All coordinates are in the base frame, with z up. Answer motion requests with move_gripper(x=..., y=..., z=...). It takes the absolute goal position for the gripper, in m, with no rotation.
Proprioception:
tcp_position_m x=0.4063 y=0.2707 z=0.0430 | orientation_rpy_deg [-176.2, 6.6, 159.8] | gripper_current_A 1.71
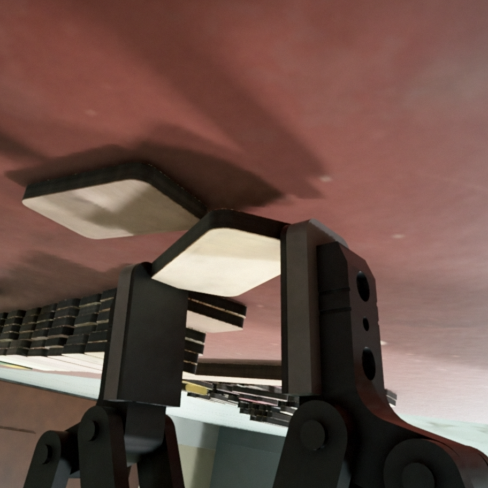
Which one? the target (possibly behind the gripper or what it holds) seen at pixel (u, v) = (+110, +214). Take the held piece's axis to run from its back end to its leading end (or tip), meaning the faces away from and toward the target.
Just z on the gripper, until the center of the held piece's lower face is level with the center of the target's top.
move_gripper(x=0.4063, y=0.2707, z=0.0380)
